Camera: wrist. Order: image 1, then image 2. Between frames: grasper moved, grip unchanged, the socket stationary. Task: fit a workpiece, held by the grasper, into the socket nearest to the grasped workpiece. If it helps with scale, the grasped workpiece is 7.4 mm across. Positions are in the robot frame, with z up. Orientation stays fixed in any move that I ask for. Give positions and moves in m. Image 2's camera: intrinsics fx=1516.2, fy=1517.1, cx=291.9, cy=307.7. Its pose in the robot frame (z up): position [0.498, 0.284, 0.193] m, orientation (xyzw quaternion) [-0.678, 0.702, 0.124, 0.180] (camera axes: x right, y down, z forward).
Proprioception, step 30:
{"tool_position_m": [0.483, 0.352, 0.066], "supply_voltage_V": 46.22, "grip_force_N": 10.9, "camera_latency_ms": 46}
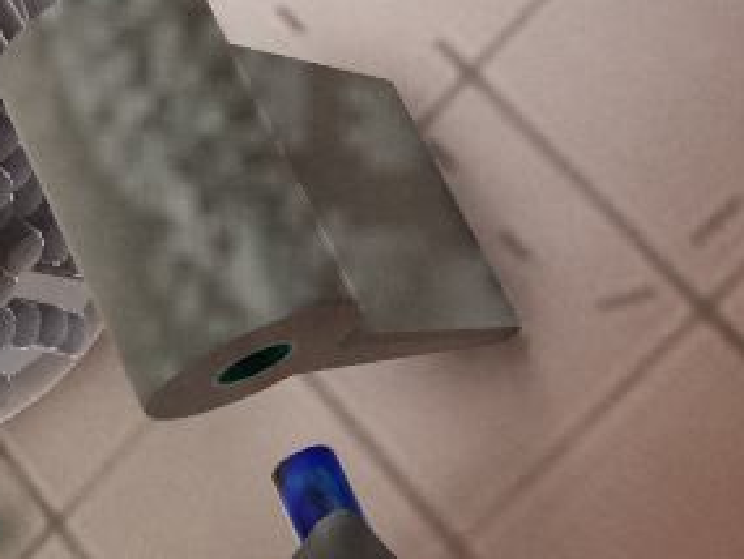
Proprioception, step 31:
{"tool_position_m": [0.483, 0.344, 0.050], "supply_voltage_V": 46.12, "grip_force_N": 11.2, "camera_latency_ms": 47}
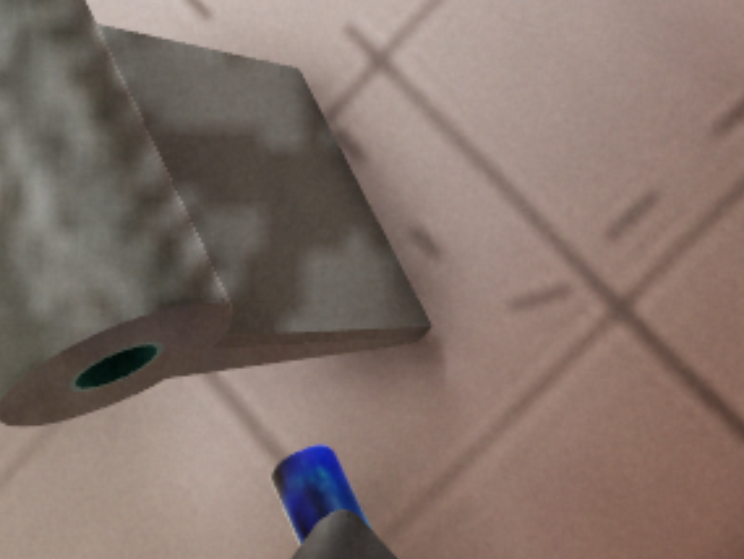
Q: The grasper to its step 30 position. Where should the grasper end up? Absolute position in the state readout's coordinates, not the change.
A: [0.483, 0.352, 0.066]

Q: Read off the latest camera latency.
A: 47 ms
